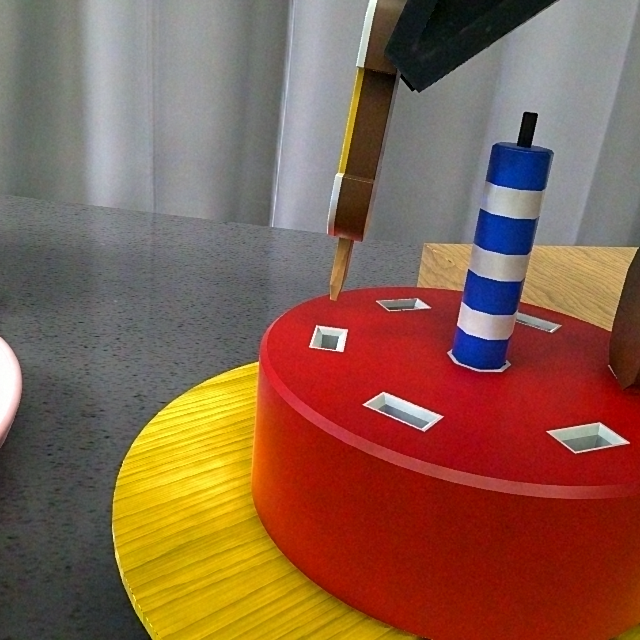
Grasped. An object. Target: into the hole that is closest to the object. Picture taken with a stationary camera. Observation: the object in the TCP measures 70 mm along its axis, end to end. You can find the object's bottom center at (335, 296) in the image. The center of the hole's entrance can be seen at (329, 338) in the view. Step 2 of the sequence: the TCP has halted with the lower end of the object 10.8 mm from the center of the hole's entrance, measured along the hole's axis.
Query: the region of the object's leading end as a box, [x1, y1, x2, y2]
[329, 290, 340, 302]

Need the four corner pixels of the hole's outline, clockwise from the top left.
(320, 327), (343, 330), (339, 349), (314, 346)

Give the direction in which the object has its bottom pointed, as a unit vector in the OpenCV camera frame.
[-0.18, 0.91, 0.36]

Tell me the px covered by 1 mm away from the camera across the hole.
1.6

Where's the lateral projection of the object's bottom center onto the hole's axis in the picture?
(333, 296)

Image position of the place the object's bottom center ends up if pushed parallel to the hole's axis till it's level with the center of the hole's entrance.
(330, 337)

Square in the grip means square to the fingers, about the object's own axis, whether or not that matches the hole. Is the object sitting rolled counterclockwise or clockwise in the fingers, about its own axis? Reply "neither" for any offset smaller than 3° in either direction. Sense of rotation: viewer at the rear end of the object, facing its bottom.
neither

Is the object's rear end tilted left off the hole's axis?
No

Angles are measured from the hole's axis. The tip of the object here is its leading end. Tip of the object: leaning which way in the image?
Left
